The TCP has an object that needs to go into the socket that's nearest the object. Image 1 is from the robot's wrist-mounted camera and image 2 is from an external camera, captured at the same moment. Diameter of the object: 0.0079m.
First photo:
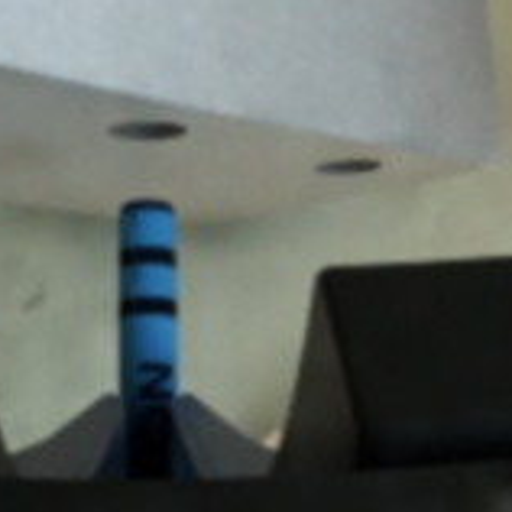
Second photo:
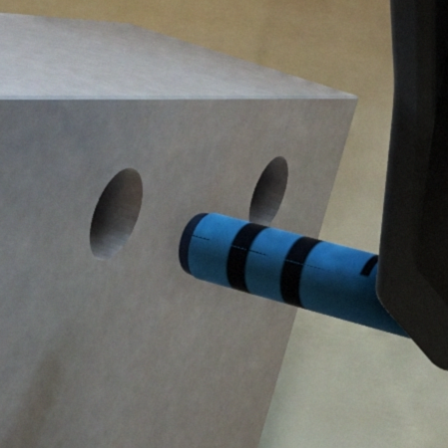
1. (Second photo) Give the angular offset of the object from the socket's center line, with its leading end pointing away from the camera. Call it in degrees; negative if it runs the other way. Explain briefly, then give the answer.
If it were straight, the object would be seen about 67° from end-on
It's seen about 59° from end-on
Its rear end leans 67 - 59 = 8° towards the camera, so its leading end points away from the camera
Answer: 8

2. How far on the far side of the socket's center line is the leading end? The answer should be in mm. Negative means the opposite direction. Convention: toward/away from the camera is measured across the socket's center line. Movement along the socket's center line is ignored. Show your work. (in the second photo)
The second photo: leading end at [194, 242], socket at [116, 214]
The first photo: leading end at [147, 206], socket at [147, 131]
Let g be the gap along the axis, d the offset away from the second photo's camera, and s the offset downward in the second photo
s ≈ -0.1 mm
In the second photo it looks 9.6 mm out along the axis: 0.9 g + 0.44 d = 9.6
In the first photo it looks -0.1 mm across the axis (right is positive): 0.56 d - 0.83 s = -0.1
Solving: g = 10.8 mm, d = -0.3 mm
Answer: -0.3

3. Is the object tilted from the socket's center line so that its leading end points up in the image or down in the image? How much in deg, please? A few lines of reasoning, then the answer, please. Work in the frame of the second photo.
Leading end at [194, 242]
20 mm back along its center line: [345, 283]
If it were straight, that would be at [348, 300]
The difference has a component of 14.9 px up in the image
At about 9.04 px/mm, that's 14.9 / 9.04 = 1.6 mm
Its rear end leans asin(1.6 / 20) = 5° that way, so its leading end points down in the image
Answer: 5 degrees down
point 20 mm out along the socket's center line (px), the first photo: [148, 271]
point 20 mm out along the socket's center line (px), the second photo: [264, 269]
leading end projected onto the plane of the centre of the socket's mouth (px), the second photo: [115, 213]
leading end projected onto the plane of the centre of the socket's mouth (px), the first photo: [146, 130]

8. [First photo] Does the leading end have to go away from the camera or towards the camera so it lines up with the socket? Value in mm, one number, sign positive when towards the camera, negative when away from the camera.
-0.3
